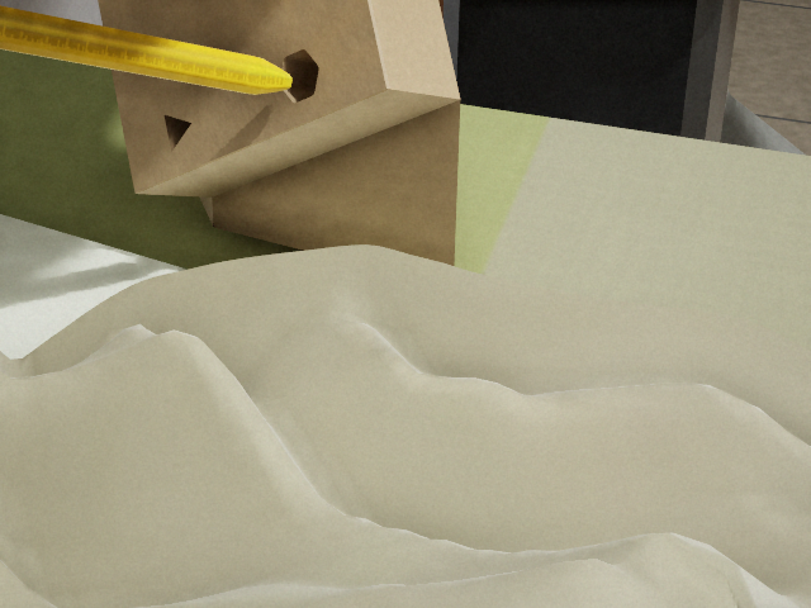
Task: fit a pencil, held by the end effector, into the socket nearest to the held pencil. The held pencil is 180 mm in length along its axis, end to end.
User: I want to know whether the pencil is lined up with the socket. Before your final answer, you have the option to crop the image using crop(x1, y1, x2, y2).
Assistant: crop(150, 30, 320, 200)
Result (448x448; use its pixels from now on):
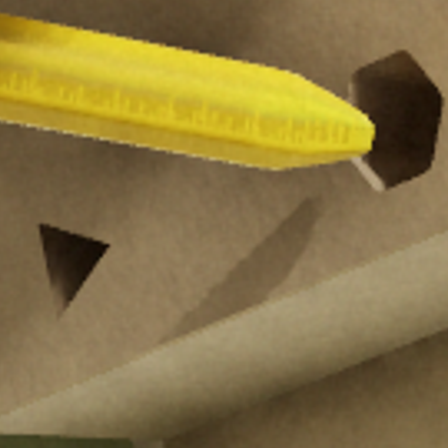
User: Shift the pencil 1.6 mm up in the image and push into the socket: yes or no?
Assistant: No. Tilt the pencil's rear end 2 degrees down in the image and 14 degrees toward the camera, pivoting on its leading end. Then make that move, and guide it straight in.
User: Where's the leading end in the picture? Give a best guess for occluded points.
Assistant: (365, 137)
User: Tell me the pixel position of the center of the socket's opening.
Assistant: (391, 120)
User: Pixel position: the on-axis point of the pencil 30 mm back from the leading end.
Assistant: (47, 76)
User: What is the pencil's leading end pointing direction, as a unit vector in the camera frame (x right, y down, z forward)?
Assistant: [0.76, 0.06, 0.65]
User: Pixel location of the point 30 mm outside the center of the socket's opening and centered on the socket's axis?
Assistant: (133, 82)
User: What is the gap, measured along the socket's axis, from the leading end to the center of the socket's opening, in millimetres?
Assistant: 1.7 mm
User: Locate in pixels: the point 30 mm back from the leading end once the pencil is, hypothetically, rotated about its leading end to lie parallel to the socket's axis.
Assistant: (105, 100)
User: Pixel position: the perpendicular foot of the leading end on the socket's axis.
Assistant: (378, 118)
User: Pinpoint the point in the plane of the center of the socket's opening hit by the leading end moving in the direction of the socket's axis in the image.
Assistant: (378, 139)
